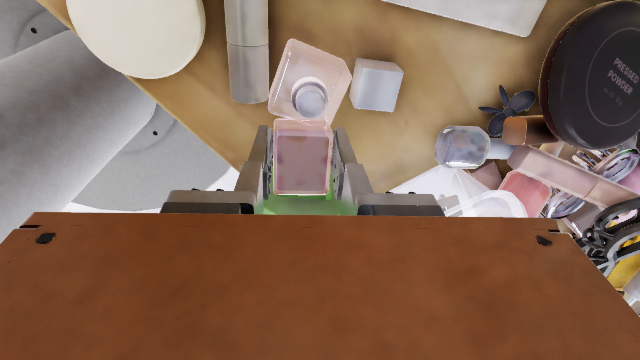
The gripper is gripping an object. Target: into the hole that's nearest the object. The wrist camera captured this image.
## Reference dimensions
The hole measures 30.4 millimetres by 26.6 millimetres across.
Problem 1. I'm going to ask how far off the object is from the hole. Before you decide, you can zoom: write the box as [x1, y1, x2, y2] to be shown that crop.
[220, 80, 370, 230]
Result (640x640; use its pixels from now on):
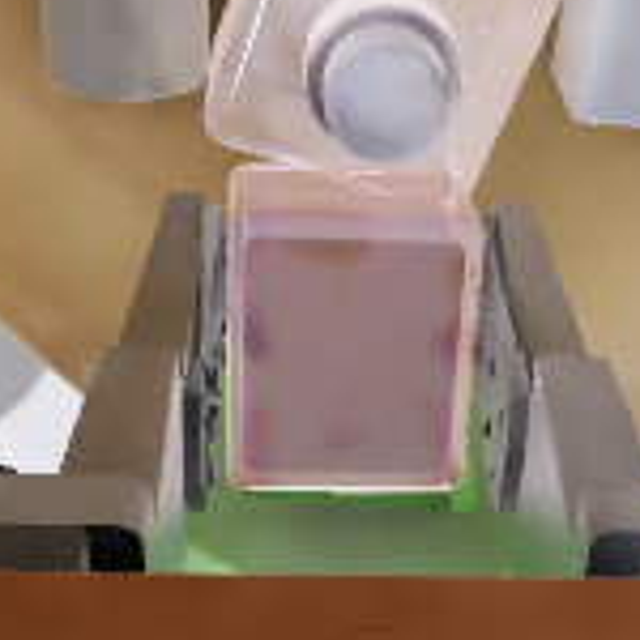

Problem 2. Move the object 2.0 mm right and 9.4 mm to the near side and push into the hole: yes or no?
No. That move goes the wrong way. Tilt the object's back end 4 degrees right and 7 degrees to the near side, pivoting on its leading end. Roll it 2 degrees clockwise, as seen from its back end. Move the object 2.0 mm right and 9.4 mm to the far side. Then guide it straight in.

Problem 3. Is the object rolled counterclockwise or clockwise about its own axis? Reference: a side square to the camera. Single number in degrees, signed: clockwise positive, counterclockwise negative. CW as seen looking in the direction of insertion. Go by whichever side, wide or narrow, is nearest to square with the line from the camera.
-5

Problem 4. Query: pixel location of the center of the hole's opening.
[355, 446]

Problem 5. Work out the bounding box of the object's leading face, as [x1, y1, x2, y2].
[225, 408, 464, 496]

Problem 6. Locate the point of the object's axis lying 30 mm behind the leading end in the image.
[351, 217]

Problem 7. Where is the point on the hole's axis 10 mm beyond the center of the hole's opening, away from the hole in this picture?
[364, 380]

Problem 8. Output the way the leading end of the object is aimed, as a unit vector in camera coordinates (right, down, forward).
[-0.07, 0.91, 0.42]

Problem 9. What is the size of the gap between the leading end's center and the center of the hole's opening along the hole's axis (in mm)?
5.1 mm

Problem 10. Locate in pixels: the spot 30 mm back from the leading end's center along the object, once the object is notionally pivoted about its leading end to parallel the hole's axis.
[368, 231]

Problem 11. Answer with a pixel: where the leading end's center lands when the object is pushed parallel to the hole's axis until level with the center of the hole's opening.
[334, 484]
